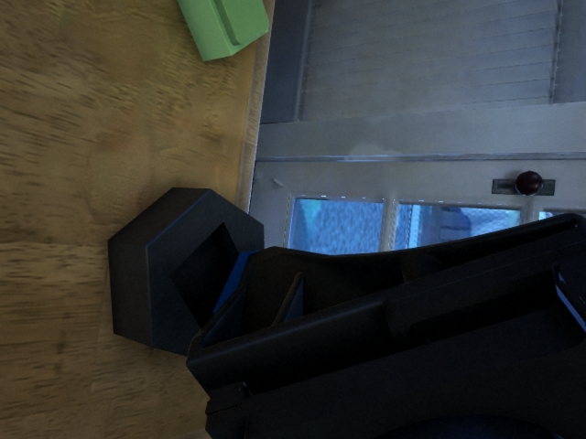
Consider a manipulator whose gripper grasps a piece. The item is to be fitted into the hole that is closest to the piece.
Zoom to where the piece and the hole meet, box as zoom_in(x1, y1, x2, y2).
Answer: zoom_in(90, 180, 330, 420)
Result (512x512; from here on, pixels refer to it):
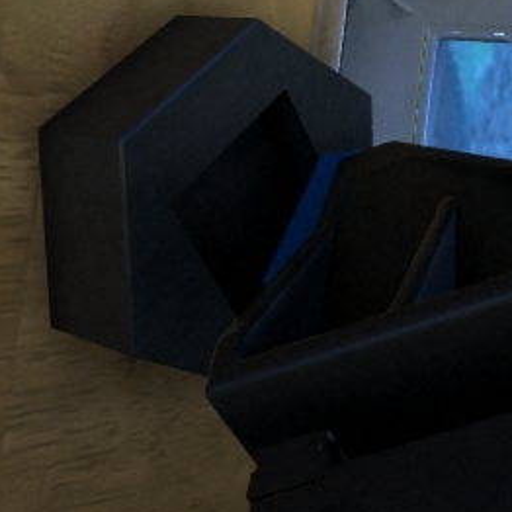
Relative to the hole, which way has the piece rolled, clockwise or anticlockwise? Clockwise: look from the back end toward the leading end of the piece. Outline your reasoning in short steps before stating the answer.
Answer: Across its leading end, its midline runs from (303, 338) to (356, 210)
Matched to the hole, that would run from (300, 334) to (359, 215)
So it's rolled about 5° anticlockwise
Final answer: Anticlockwise
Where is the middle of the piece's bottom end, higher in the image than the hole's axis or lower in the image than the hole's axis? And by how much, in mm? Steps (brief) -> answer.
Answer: Leading end at (331, 271), hole at (266, 211)
Gap along the axis ≈ 20.8 mm
Pushed straight in, it lands at (257, 253)
Its miss has a component of 43.5 px toward the bottom of the picture
Scale that way ≈ 4.9 px/mm
Offset = 43.5 / 4.9 = 8.9 mm
Final answer: 8.9 mm lower
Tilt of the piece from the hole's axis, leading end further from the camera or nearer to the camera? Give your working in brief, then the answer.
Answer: Leading end at (331, 271)
10 mm back along its center line: (376, 267)
If it were straight, that would be at (370, 280)
The difference has a component of 3.9 px further from the camera
At about 3.31 px/mm, that's 3.9 / 3.31 = 1.2 mm
Its back end leans asin(1.2 / 10) = 7° that way, so its leading end points nearer to the camera
Final answer: Nearer
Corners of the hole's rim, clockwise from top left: (168, 203), (285, 88), (348, 217), (247, 335)
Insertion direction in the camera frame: [-0.80, -0.06, 0.60]
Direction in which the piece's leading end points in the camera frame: [-0.88, 0.15, 0.44]
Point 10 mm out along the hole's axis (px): (301, 218)
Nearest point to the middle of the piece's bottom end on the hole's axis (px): (341, 225)
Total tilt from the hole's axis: 16°
